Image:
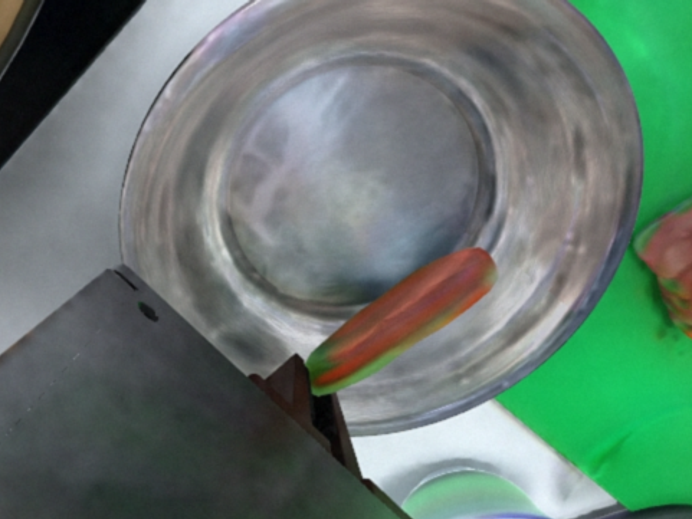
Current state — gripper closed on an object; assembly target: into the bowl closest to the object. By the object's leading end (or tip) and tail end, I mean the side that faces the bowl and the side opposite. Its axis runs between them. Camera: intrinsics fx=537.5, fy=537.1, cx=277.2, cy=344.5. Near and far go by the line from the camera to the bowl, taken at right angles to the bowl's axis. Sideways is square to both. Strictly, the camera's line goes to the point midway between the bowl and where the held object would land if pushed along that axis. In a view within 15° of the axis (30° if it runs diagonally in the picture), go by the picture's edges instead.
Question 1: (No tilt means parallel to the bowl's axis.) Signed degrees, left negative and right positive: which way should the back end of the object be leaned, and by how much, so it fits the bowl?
+5°

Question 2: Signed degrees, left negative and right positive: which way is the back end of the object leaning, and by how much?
-5°

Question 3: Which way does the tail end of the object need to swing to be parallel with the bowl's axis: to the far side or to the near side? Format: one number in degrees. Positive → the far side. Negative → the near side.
-4

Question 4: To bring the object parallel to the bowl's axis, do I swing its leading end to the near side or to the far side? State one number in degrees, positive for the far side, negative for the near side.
4

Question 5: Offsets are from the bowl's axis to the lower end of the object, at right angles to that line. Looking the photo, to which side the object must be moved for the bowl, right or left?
Right

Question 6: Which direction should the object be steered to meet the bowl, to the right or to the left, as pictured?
It should be steered to the right.

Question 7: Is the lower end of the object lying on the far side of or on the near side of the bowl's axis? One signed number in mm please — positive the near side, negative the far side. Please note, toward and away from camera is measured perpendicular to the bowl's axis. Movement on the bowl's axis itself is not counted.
14.0

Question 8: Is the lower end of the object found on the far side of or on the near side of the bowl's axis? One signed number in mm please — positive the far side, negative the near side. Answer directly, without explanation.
-14.0
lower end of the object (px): (378, 301)
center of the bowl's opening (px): (375, 261)
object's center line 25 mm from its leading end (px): (389, 351)
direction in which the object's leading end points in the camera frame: [-0.01, -0.69, 0.72]
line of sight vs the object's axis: 40 deg
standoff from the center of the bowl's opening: 47.7 mm
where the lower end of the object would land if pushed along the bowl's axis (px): (355, 238)
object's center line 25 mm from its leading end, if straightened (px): (393, 345)
